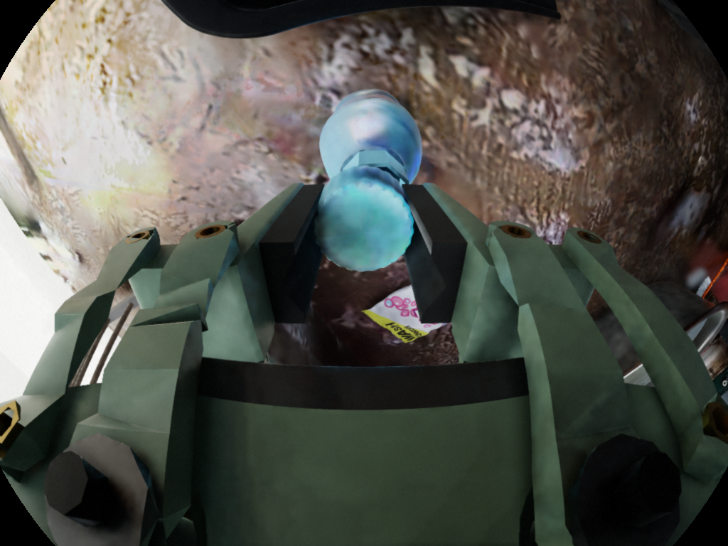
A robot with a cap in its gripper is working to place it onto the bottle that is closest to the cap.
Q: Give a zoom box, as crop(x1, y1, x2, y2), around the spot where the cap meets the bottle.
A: crop(280, 90, 460, 270)
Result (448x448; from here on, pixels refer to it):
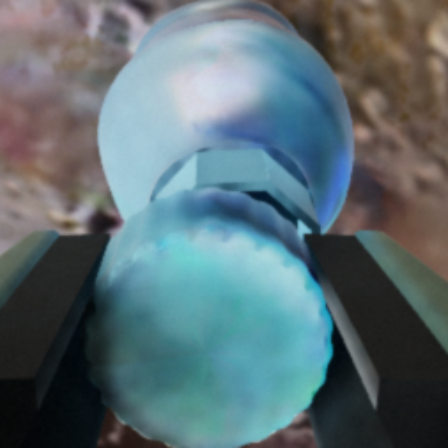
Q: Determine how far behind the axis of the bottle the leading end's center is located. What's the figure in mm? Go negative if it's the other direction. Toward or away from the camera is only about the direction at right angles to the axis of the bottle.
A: 2.9
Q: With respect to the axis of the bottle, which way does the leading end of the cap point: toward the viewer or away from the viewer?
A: Away
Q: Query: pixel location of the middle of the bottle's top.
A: [236, 261]
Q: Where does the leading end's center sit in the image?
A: [207, 290]
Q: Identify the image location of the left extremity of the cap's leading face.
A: [99, 297]
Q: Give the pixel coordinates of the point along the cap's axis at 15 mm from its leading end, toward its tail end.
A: [207, 336]
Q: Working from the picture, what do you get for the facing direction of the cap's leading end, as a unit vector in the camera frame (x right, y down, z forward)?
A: [0.00, -0.59, 0.81]
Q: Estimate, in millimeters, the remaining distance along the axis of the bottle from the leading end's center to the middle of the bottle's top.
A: 3.5 mm
